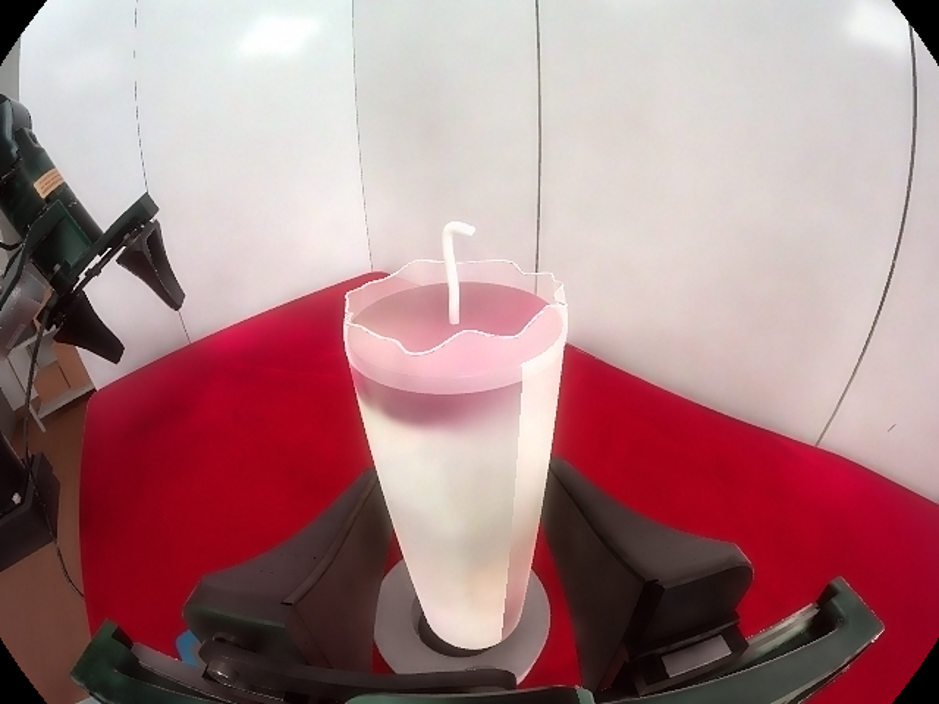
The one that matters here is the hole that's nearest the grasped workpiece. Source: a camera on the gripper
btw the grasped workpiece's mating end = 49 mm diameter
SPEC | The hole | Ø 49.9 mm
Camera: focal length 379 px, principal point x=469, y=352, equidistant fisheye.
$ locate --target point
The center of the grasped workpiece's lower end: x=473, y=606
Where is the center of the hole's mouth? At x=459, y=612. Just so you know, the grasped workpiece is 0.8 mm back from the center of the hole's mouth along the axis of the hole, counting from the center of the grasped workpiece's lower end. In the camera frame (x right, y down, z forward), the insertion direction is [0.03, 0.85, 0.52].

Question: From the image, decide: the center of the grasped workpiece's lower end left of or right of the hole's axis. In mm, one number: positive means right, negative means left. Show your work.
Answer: Lower end at x=473, y=606, hole at x=459, y=612
Gap along the axis ≈ 0.8 mm
Pushed straight in, it lands at x=473, y=607
Its miss has a component of 13.8 px right
Scale that way ≈ 2.0 px/mm
Offset = 13.8 / 2.0 = 6.9 mm
Final answer: 6.9
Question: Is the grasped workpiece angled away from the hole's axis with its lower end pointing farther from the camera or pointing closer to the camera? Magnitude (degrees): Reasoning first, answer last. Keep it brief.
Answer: If it were straight, the grasped workpiece would be seen about 20° from end-on
It's seen about 22° from end-on
Its top leans 22 - 20 = 2° farther from the camera, so its lower end points closer to the camera
Final answer: 2° closer
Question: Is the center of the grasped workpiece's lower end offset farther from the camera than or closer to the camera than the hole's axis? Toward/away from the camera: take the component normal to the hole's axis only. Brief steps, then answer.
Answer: Lower end at x=473, y=606, hole at x=459, y=612
Gap along the axis ≈ 0.8 mm
Pushed straight in, it lands at x=473, y=607
Its miss has a component of 4.3 px farther from the camera
Scale that way ≈ 1.74 px/mm
Offset = 4.3 / 1.74 = 2.5 mm
Final answer: Farther
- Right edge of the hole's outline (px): x=509, y=607
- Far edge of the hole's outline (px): x=455, y=570
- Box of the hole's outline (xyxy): [410, 570, 509, 657]
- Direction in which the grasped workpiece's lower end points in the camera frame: [0.03, 0.87, 0.50]
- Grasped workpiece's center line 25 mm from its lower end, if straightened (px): x=471, y=588
